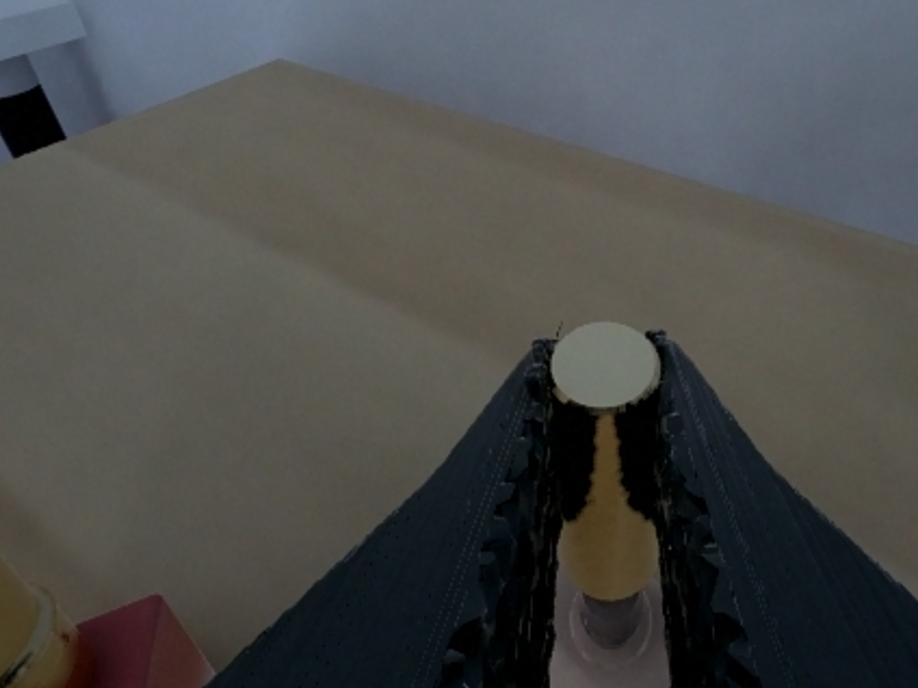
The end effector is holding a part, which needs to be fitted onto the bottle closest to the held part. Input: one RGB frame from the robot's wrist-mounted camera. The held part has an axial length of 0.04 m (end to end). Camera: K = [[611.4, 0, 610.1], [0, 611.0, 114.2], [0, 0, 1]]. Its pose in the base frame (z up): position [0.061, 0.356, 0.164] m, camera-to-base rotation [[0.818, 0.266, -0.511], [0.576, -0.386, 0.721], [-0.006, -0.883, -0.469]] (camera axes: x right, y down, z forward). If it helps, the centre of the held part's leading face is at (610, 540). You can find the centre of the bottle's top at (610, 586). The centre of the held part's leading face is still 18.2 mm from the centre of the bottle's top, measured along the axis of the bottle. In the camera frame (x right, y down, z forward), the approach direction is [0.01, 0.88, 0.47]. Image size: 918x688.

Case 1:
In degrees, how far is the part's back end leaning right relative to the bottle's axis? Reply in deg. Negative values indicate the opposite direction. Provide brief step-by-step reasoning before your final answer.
Bottom at (610, 540)
30 mm back along its center line: (605, 411)
If it were straight, that would be at (608, 413)
The difference has a component of 3.7 px left
At about 7.57 px/mm, that's 3.7 / 7.57 = 0.5 mm
Its back end leans asin(0.5 / 30) = 1° that way, so its bottom points right
Answer: -1

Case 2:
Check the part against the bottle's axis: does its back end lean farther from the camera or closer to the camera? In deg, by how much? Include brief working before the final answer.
Bottom at (610, 540)
30 mm back along its center line: (605, 411)
If it were straight, that would be at (608, 413)
The difference has a component of 1.7 px farther from the camera
At about 6.8 px/mm, that's 1.7 / 6.8 = 0.2 mm
Its back end leans asin(0.2 / 30) = 0° that way
Answer: 0°

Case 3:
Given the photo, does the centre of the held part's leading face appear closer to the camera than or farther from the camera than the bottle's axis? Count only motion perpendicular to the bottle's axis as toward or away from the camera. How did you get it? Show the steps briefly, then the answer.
Bottom at (610, 540), bottle at (610, 586)
Gap along the axis ≈ 18.2 mm
Pushed straight on, it lands at (610, 599)
Its miss has a component of 13.8 px closer to the camera
Scale that way ≈ 6.81 px/mm
Offset = 13.8 / 6.81 = 2.0 mm
Answer: closer

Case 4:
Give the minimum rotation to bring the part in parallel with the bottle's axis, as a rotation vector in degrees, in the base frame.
[0, 1, 0]

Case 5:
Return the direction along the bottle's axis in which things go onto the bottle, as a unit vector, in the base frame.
[0.00, 0.00, -1.00]

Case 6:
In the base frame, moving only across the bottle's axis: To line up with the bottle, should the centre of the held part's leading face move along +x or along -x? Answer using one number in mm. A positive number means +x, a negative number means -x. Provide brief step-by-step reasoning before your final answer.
Move right ≈ 0.0 mm, along [0.81, 0.59, 0.00]
Move farther from the camera ≈ 2.0 mm, along [-0.59, 0.81, 0.00]
x: 0.0 × 0.81 + 2.0 × -0.59 = -1.2 mm
Answer: -1.2
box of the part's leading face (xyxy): [558, 488, 662, 599]
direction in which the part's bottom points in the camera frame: [0.02, 0.89, 0.46]
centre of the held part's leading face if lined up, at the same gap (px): (610, 526)
